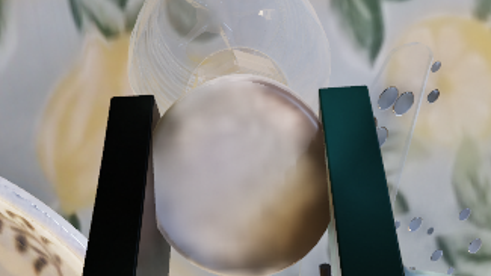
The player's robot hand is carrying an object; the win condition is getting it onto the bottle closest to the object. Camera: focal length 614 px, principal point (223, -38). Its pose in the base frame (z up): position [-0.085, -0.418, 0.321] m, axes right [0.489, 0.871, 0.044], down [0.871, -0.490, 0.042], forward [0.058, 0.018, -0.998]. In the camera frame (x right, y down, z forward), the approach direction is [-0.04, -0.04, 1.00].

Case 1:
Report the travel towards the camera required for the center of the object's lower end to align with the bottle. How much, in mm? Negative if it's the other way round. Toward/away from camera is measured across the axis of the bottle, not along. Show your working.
Leading end at (244, 159), bottle at (241, 111)
Gap along the axis ≈ 29.2 mm
Pushed straight on, it lands at (234, 109)
Its miss has a component of 3.7 px closer to the camera
Scale that way ≈ 4.64 px/mm
Offset = 3.7 / 4.64 = 0.8 mm
Answer: -0.8

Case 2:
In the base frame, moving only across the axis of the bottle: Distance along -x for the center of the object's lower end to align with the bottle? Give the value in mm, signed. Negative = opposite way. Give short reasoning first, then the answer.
Move right ≈ 1.5 mm, along [0.28, 0.96, 0.00]
Move farther from the camera ≈ 0.8 mm, along [0.96, -0.28, 0.00]
x: 1.5 × 0.28 + 0.8 × 0.96 = 1.2 mm
Answer: -1.2

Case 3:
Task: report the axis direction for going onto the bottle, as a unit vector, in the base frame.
[0.00, 0.00, -1.00]

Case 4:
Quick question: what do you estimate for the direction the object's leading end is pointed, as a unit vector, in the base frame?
[0.21, 0.03, -0.98]

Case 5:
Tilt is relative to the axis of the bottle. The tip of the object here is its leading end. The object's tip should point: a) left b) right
a

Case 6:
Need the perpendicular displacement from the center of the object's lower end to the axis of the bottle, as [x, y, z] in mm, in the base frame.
[1.2, 1.2, 0.0]

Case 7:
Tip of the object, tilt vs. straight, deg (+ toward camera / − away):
-11°

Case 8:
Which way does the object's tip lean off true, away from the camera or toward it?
Away

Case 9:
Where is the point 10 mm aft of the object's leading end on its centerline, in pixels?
(241, 173)

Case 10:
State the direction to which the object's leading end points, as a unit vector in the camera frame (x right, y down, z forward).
[0.09, 0.12, 0.99]

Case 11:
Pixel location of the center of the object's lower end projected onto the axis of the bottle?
(254, 162)

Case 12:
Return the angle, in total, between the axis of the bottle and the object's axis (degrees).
12°
